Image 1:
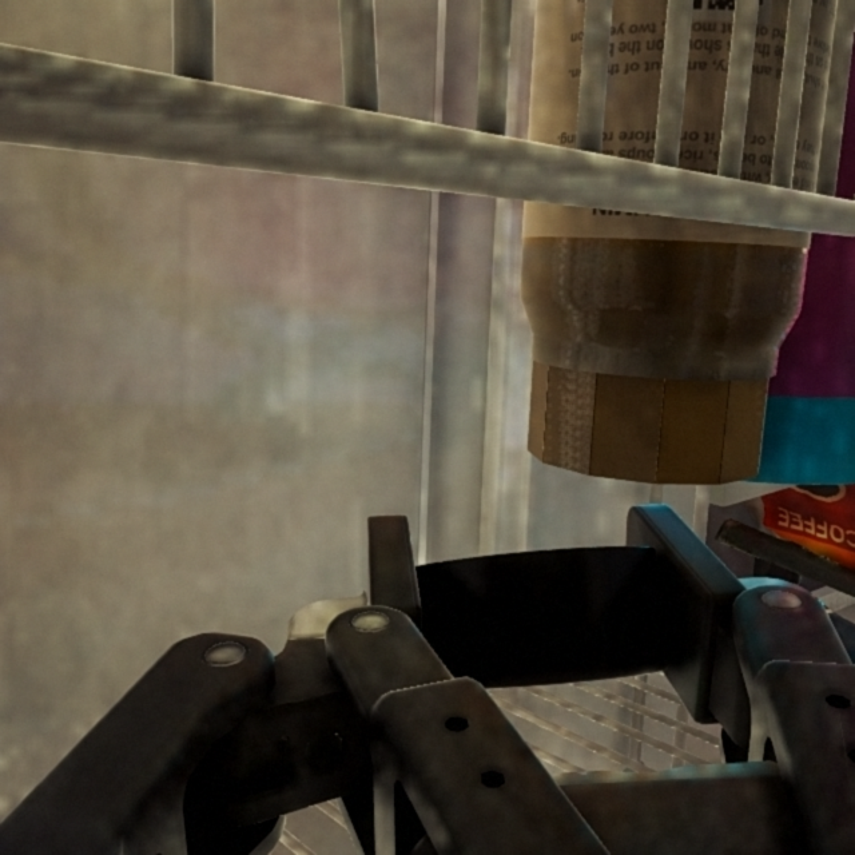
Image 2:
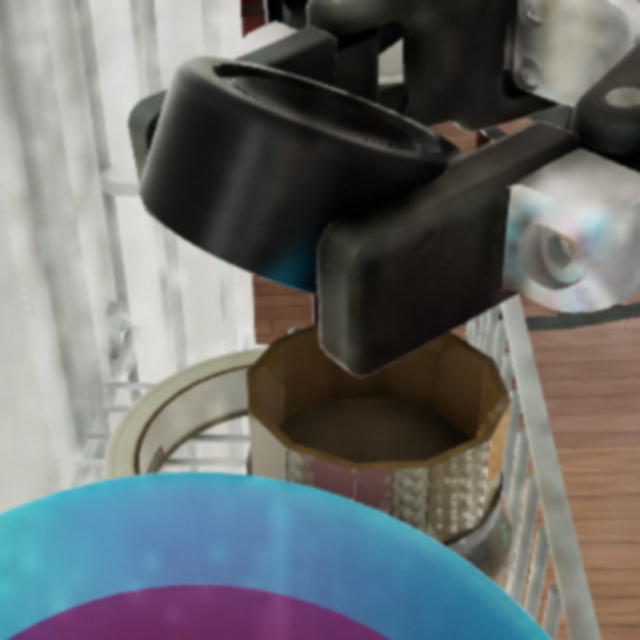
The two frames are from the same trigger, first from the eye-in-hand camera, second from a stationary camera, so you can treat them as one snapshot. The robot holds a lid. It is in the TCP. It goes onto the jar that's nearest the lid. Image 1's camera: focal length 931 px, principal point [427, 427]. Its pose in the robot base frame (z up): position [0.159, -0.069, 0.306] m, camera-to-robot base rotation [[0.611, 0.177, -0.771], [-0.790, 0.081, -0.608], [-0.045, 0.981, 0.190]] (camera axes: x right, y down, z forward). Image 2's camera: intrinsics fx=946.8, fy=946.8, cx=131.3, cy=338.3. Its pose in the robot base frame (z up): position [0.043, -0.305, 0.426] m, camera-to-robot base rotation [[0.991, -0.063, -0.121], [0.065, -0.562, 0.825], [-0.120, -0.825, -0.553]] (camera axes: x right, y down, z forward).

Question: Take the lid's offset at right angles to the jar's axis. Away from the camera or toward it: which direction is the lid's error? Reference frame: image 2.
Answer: Away from the camera.
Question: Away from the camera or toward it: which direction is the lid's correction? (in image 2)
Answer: Toward the camera.
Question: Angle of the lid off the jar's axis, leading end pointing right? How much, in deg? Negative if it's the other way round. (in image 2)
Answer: -22
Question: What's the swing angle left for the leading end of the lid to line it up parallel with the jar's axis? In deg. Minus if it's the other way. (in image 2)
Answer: -22
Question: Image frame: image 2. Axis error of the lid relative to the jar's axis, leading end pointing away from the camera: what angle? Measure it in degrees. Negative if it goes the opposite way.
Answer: -12
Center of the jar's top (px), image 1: [642, 458]
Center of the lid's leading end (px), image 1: [527, 561]
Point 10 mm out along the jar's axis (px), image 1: [637, 516]
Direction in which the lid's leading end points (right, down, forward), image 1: [-0.08, -0.97, 0.22]
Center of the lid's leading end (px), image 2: [277, 233]
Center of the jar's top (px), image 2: [373, 384]
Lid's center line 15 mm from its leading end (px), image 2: [315, 137]
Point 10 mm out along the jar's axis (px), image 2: [375, 328]
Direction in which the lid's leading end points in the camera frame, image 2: [-0.29, 0.86, 0.43]
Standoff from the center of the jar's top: 19.5 mm
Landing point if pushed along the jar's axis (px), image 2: [282, 340]
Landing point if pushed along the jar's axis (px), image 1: [534, 451]
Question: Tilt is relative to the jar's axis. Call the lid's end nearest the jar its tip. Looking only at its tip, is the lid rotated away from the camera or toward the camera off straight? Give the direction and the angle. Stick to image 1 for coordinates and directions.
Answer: Away from the camera, 22°
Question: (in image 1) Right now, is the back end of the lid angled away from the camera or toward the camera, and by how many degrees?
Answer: Toward the camera, 22 degrees
